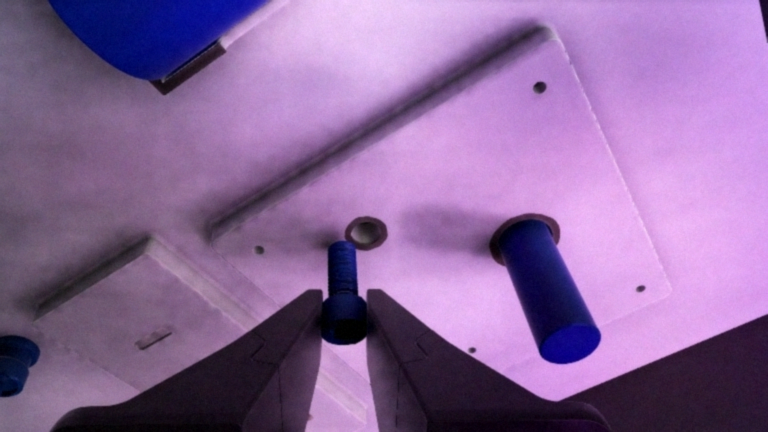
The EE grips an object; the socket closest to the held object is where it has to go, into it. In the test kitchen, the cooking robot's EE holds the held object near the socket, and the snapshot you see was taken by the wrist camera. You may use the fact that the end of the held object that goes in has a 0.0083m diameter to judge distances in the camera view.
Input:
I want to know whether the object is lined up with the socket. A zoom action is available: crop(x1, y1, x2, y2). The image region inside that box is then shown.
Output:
crop(260, 210, 400, 350)
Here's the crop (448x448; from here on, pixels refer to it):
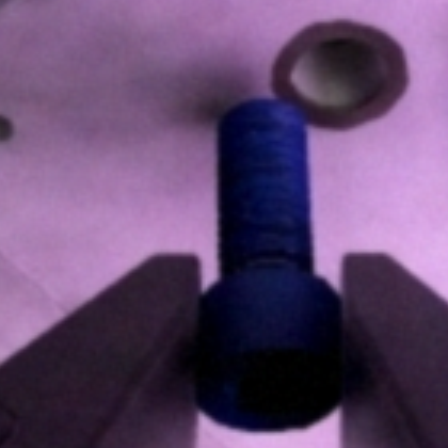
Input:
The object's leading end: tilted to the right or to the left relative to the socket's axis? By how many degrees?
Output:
right, 1°
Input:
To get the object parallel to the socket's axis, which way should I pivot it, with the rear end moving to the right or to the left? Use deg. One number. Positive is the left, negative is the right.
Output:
-1
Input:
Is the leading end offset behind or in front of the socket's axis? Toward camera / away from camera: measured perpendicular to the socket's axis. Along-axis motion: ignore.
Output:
behind
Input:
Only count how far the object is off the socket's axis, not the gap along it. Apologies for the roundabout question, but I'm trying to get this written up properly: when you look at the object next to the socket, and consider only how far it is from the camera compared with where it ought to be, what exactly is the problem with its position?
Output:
It's too far from the camera
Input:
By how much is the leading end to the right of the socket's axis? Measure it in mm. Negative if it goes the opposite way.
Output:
-7.5
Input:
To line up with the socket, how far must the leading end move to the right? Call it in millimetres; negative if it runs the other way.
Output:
+7.5
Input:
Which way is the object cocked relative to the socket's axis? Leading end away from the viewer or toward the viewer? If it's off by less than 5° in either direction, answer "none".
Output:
toward
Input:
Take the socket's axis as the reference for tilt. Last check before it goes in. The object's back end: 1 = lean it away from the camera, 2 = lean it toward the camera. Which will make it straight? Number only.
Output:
2
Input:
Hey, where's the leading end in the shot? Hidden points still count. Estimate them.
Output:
(261, 127)
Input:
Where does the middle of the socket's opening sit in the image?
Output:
(340, 76)
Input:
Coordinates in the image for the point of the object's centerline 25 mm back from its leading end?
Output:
(270, 361)
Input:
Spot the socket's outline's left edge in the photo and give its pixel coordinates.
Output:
(291, 80)
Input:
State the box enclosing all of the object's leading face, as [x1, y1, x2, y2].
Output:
[216, 97, 306, 156]
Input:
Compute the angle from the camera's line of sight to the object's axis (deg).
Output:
50°
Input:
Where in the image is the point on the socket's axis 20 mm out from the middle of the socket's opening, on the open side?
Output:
(357, 230)
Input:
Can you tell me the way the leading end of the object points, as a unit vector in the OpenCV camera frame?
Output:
[-0.08, -0.72, 0.69]
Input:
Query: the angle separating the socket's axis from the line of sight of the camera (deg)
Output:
40°
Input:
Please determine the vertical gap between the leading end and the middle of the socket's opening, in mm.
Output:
3.7 mm
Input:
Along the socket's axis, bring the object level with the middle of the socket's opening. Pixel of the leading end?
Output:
(260, 100)
